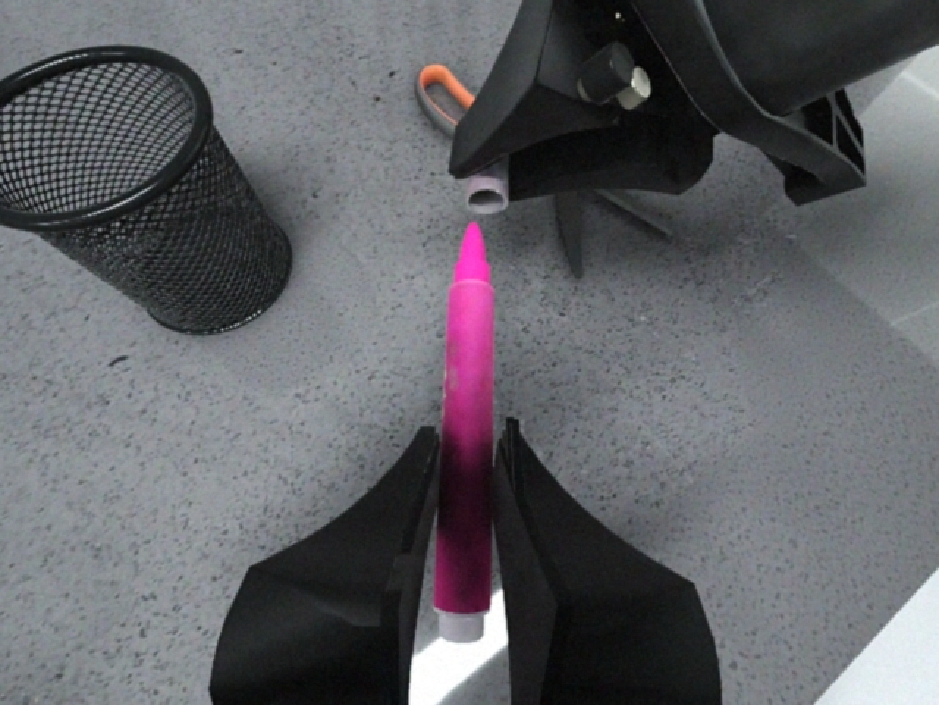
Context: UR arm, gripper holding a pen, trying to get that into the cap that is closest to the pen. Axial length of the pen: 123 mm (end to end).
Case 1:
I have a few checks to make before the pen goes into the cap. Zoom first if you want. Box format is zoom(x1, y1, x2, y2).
zoom(390, 170, 560, 340)
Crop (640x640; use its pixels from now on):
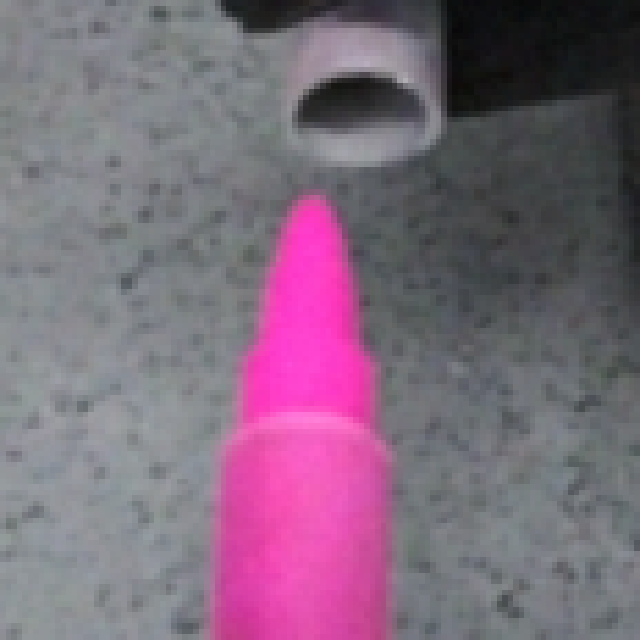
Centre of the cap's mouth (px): (360, 119)
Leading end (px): (313, 200)
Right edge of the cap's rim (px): (428, 121)
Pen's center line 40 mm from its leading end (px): (301, 616)
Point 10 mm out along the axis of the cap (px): (359, 211)
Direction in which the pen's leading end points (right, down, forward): [0.03, -0.95, 0.31]
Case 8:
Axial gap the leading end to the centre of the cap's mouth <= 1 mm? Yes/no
No
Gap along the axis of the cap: 9.5 mm
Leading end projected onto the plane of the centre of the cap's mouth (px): (315, 112)
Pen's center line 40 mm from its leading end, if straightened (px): (301, 612)
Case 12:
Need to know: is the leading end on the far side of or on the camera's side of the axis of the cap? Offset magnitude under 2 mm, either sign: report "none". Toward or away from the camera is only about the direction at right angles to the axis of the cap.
none
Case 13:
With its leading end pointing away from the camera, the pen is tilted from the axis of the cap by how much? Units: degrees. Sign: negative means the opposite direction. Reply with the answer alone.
-1.3
